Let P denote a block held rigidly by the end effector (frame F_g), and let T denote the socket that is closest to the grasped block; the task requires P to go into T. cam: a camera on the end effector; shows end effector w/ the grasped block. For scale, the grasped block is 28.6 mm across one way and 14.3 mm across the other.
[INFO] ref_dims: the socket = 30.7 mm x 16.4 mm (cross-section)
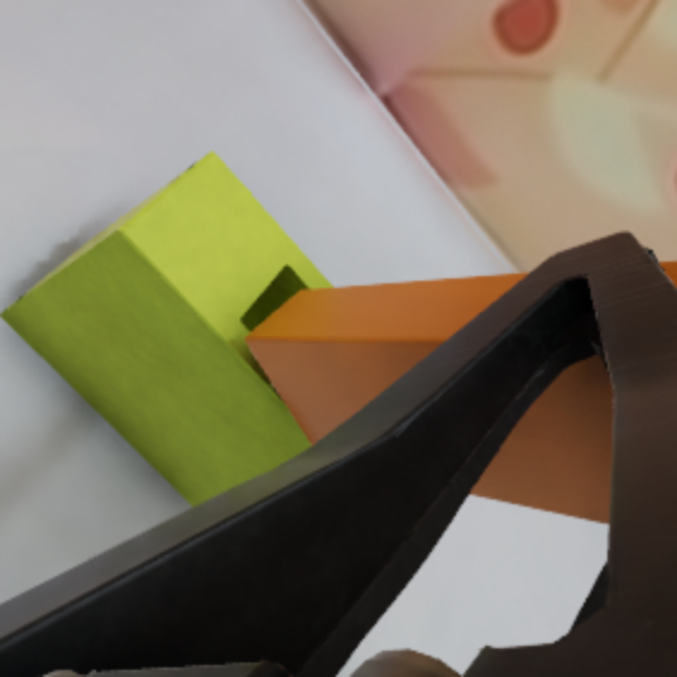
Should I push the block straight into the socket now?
No. Tilt the block's back end 12.3 degrees up in the image and 8.9 degrees away from the camera, pivoting on its leading end. Roll it 6.6 degrees counterclockwise, as seen from its back end. Shift the block 4.8 mm up in the image and 6.7 mm away from the camera. Then push it straight in.
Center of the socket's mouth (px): [314, 346]
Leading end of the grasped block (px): [311, 375]
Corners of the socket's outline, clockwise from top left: [287, 263], [381, 369], [344, 433], [238, 320]
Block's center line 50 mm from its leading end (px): [501, 388]
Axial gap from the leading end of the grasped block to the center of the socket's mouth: 4.9 mm
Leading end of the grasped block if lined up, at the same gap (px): [330, 340]
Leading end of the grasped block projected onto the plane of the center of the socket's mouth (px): [295, 381]
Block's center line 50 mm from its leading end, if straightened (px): [512, 298]
